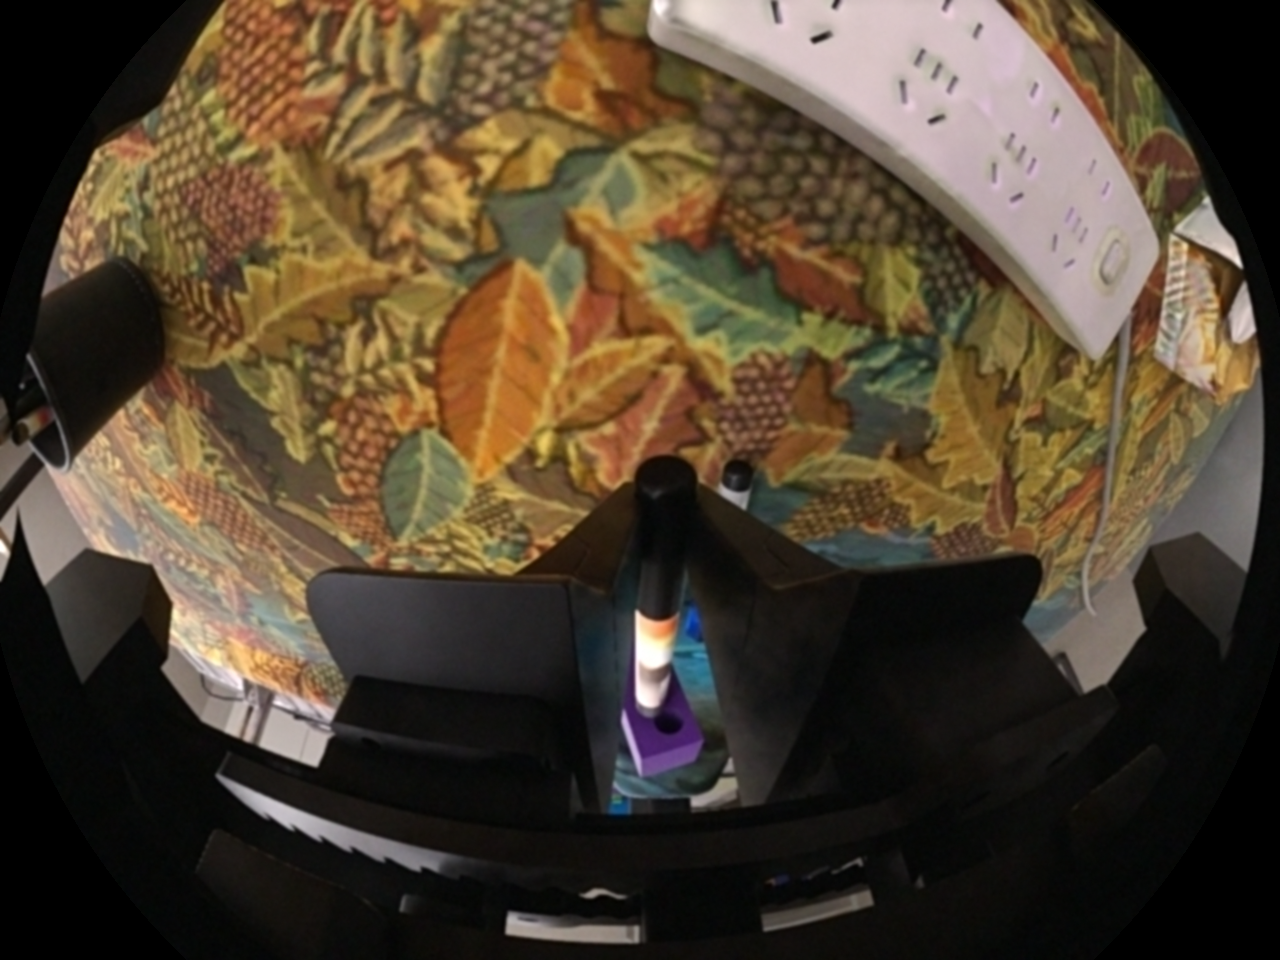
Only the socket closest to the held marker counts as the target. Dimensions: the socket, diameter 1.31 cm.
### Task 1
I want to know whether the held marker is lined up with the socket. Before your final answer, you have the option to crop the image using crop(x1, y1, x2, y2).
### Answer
crop(600, 640, 720, 760)
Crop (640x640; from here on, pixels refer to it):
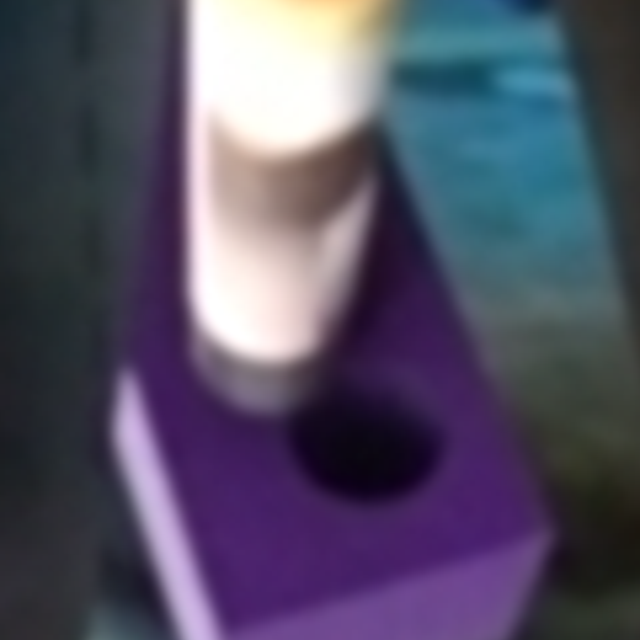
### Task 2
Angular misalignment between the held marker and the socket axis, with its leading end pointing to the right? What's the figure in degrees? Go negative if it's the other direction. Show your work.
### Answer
Leading end at [268, 353]
50 mm back along its center line: [287, 91]
If it were straight, that would be at [281, 77]
The difference has a component of 7.6 px to the right
At about 15.58 px/mm, that's 7.6 / 15.58 = 0.5 mm
Its back end leans asin(0.5 / 50) = 1° that way, so its leading end points to the left
=> -1
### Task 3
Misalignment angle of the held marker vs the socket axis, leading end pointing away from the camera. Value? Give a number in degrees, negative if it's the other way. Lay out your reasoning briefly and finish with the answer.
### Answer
Leading end at [268, 353]
50 mm back along its center line: [287, 91]
If it were straight, that would be at [281, 77]
The difference has a component of 13.2 px nearer to the camera
At about 13.49 px/mm, that's 13.2 / 13.49 = 1.0 mm
Its back end leans asin(1.0 / 50) = 1° that way, so its leading end points further from the camera
=> 1
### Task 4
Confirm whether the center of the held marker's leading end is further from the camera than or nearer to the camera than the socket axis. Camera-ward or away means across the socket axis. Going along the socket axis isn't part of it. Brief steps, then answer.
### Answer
Leading end at [268, 353], socket at [368, 429]
Gap along the axis ≈ 1.9 mm
Pushed straight in, it lands at [267, 361]
Its miss has a component of 58.6 px further from the camera
Scale that way ≈ 11.05 px/mm
Offset = 58.6 / 11.05 = 5.3 mm
=> further
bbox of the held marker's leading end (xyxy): [197, 289, 339, 417]
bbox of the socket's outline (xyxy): [287, 356, 449, 502]
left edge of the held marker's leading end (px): [197, 345]
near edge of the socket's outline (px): [361, 503]
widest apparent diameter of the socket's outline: 162 px
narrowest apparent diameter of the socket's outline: 145 px
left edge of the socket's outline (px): [287, 421]
